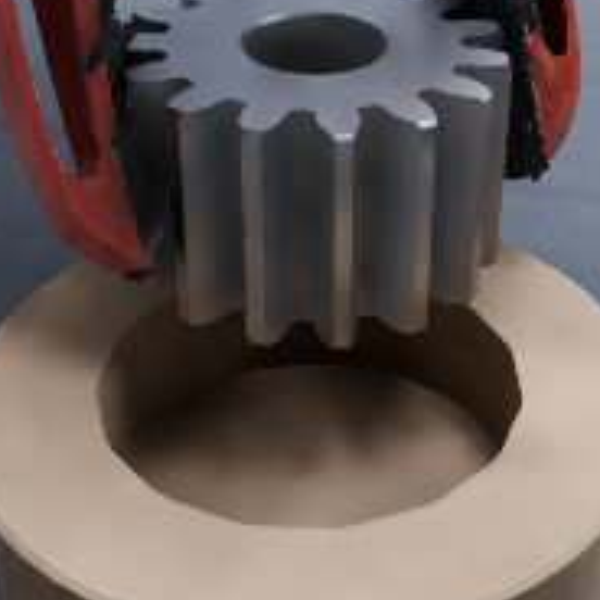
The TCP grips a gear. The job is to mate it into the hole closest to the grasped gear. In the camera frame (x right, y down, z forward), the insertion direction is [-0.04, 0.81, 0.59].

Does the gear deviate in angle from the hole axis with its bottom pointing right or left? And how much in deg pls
Left, 1 degree
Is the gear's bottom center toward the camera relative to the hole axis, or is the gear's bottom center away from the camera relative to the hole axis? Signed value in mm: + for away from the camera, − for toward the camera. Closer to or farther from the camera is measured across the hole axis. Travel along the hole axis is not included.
21
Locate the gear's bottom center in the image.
x=314, y=243
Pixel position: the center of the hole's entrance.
x=311, y=381
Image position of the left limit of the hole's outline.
x=96, y=385
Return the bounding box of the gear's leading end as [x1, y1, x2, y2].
[128, 155, 496, 350]
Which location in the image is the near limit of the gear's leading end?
x=316, y=351
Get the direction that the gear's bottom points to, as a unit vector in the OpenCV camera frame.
[-0.05, 0.82, 0.57]
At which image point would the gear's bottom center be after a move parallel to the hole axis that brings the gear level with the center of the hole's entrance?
x=315, y=270
